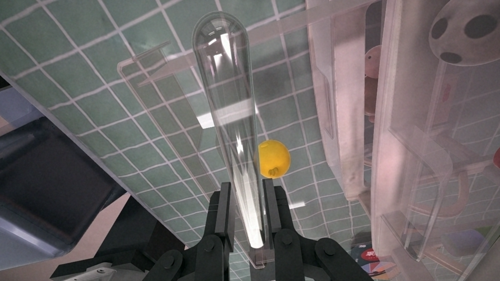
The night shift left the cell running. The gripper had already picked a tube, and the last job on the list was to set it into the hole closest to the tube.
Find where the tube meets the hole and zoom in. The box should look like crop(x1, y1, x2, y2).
crop(200, 171, 310, 281)
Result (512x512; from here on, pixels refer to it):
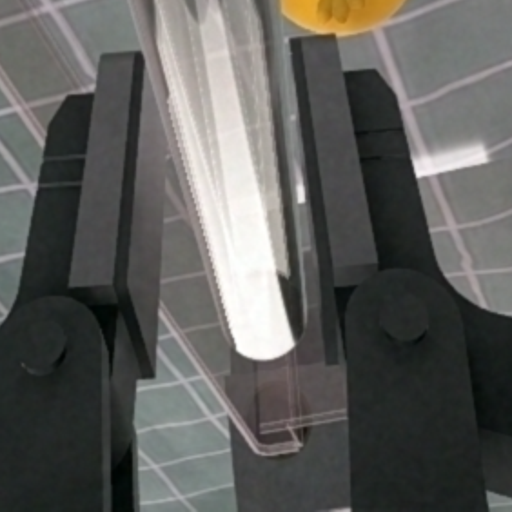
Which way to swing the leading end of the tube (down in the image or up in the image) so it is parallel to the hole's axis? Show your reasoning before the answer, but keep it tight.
Leading end at (263, 312)
50 mm back along its center line: (245, 217)
If it were straight, that would be at (251, 231)
The difference has a component of 14.1 px up in the image
At about 5.7 px/mm, that's 14.1 / 5.7 = 2.5 mm
Its rear end leans asin(2.5 / 50) = 3° that way, so its leading end points down in the image
Answer: up
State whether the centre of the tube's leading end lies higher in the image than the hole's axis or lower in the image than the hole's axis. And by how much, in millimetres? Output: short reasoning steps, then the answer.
Leading end at (263, 312), hole at (277, 419)
Gap along the axis ≈ 179.9 mm
Pushed straight in, it lands at (283, 455)
Its miss has a component of 36.4 px down in the image
Scale that way ≈ 3.17 px/mm
Offset = 36.4 / 3.17 = 11.5 mm
Answer: lower, 11.5 mm
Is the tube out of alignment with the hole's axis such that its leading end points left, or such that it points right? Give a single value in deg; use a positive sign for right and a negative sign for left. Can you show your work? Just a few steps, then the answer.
Leading end at (263, 312)
50 mm back along its center line: (245, 217)
If it were straight, that would be at (251, 231)
The difference has a component of 5.8 px left
At about 5.61 px/mm, that's 5.8 / 5.61 = 1.0 mm
Its rear end leans asin(1.0 / 50) = 1° that way, so its leading end points right
Answer: 1
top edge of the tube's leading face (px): (262, 266)
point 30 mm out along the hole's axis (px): (274, 401)
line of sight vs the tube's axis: 18°
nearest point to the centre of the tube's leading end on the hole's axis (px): (253, 258)
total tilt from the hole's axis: 3°
